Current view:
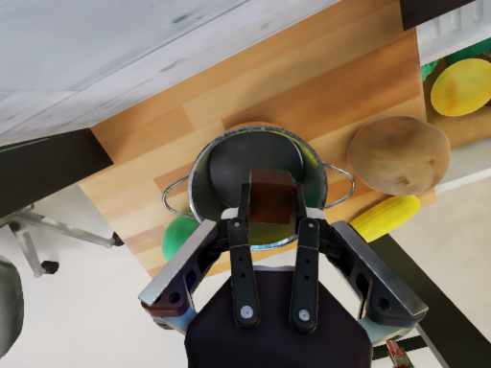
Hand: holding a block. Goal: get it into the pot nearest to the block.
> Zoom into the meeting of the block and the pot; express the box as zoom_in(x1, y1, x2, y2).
zoom_in(150, 30, 430, 310)
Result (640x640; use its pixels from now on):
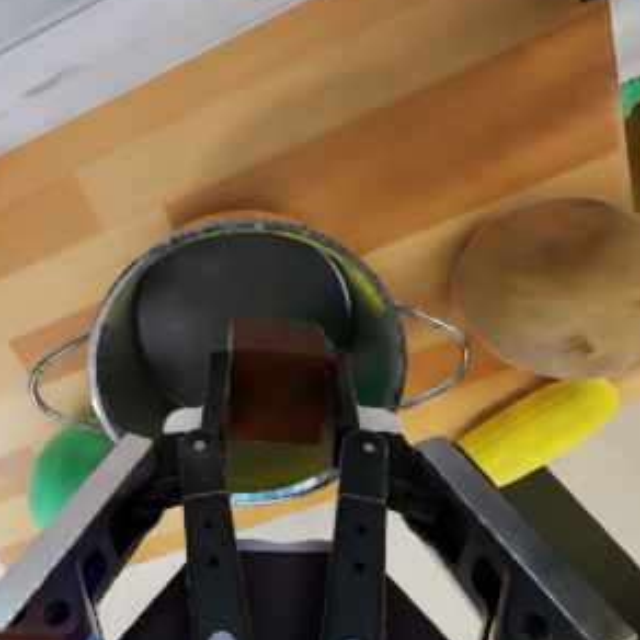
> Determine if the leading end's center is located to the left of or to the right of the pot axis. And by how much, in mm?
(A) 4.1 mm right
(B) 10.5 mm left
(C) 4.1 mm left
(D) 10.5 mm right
D
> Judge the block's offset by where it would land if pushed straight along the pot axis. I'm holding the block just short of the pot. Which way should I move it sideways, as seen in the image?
Left.
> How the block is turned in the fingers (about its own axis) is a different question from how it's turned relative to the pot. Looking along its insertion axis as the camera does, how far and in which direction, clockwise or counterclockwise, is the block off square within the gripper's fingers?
It's 9° clockwise off square in the fingers.
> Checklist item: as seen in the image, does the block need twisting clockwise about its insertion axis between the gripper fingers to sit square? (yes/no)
No
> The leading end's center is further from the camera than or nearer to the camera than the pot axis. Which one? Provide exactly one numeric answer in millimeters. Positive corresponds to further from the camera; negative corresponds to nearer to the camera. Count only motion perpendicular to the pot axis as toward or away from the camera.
-8.5
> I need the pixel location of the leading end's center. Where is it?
(269, 359)
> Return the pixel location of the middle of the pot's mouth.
(246, 380)
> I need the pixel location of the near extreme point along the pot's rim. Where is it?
(226, 230)
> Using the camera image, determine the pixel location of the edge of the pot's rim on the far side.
(262, 499)
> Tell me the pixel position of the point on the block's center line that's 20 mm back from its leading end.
(274, 381)
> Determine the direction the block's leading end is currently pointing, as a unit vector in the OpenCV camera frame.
[0.01, -0.40, 0.92]
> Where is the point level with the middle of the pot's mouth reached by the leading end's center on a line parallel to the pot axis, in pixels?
(269, 358)
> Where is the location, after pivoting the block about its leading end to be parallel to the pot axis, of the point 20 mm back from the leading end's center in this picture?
(274, 381)
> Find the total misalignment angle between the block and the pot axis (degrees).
1
